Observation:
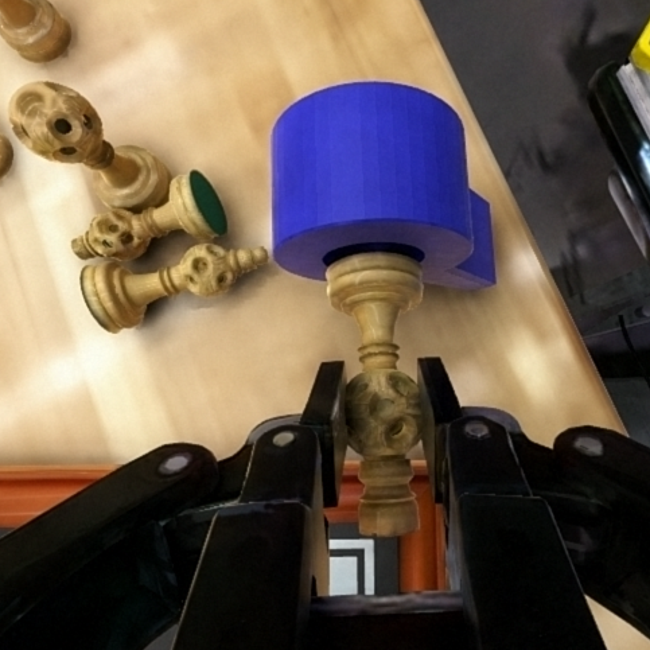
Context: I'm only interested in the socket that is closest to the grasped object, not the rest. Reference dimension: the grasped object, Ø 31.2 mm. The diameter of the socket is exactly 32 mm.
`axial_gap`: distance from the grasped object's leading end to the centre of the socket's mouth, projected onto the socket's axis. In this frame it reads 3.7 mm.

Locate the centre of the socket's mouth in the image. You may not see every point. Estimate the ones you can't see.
(373,259)
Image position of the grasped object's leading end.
(374,274)
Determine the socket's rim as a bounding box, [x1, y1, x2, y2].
[322, 242, 425, 273]
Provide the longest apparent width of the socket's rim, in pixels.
103
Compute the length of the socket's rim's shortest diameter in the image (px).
31
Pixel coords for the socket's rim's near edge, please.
(372,242)
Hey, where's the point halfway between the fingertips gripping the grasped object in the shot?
(380,386)
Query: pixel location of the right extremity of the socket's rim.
(424,257)
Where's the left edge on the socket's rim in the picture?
(322,262)
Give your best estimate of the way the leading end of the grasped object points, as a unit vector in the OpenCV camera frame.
[-0.05, -0.96, 0.28]
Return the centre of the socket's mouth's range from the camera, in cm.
13.0 cm
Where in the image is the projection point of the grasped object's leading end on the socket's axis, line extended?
(374,271)
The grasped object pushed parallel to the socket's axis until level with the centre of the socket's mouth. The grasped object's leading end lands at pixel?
(374,263)
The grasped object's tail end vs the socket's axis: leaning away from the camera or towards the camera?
towards
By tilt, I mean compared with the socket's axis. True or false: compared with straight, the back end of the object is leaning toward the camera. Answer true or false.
true
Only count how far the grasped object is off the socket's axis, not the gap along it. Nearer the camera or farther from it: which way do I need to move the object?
Nearer the camera.
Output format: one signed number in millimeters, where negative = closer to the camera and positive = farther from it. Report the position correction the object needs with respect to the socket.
-4
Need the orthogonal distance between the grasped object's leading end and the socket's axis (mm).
4
